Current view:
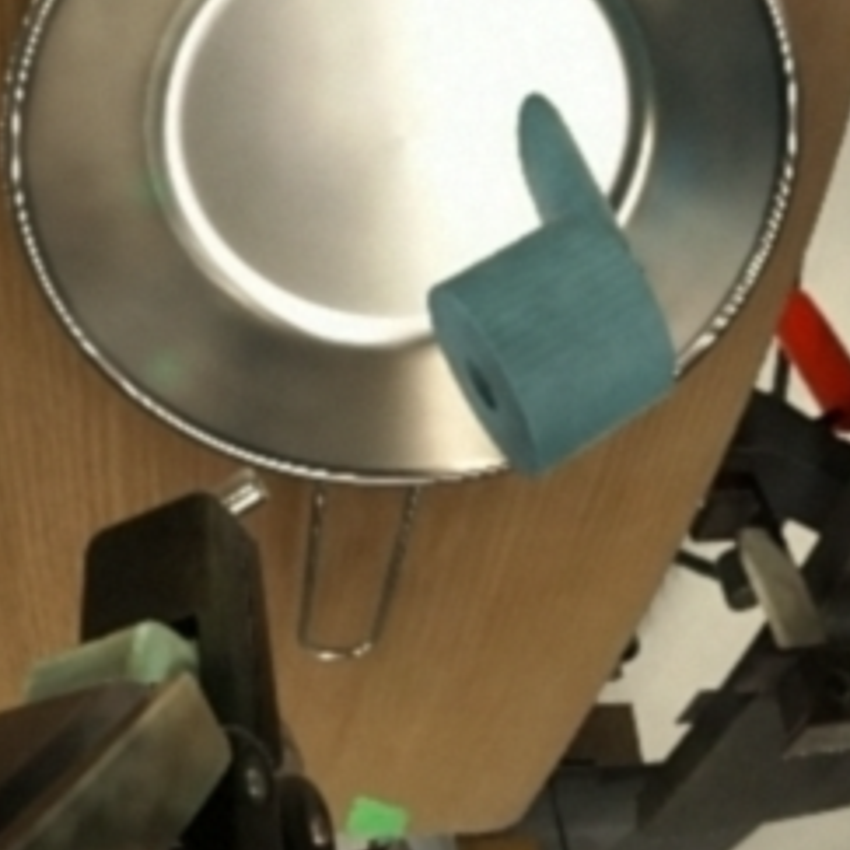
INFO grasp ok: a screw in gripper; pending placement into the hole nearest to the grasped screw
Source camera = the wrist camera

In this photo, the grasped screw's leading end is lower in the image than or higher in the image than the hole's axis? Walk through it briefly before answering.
Leading end at (257, 483), hole at (480, 384)
Gap along the axis ≈ 34.9 mm
Pushed straight in, it lands at (475, 365)
Its miss has a component of 18.6 px toward the top of the picture
Scale that way ≈ 6.89 px/mm
Offset = 18.6 / 6.89 = 2.7 mm
So: higher
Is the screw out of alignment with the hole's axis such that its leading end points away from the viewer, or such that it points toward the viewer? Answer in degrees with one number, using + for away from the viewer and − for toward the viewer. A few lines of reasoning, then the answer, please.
If it were straight, the screw would be seen about 92° from end-on
It's seen about 100° from end-on
Its rear end leans 100 - 92 = 8° away from the viewer, so its leading end points toward the viewer
So: -8
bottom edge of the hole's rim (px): (494, 410)
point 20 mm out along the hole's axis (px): (360, 451)
